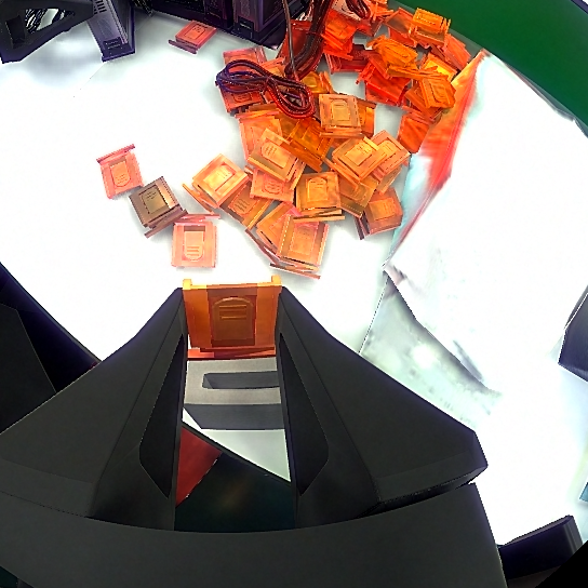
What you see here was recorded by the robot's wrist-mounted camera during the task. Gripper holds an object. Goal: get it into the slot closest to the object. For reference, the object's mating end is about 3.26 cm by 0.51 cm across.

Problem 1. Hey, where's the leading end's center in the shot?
(233, 355)
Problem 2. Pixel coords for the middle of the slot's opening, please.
(244, 380)
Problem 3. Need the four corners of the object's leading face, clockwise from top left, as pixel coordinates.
(188, 352), (277, 348), (279, 356), (187, 360)
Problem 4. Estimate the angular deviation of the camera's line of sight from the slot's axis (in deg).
29
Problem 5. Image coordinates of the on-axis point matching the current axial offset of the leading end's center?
(233, 351)
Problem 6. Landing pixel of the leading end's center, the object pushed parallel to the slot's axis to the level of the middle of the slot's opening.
(244, 383)
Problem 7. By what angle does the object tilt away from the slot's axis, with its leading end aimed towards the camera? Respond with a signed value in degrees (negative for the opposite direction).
0
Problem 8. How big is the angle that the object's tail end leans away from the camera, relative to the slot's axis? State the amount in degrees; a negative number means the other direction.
0
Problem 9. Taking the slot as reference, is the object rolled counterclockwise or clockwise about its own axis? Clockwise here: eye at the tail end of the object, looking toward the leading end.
counterclockwise
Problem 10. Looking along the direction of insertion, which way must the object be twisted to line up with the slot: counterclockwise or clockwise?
clockwise
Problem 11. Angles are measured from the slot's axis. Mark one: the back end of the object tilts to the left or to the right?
right
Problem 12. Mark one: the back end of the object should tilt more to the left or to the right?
left
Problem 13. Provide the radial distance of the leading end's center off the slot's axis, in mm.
1.6
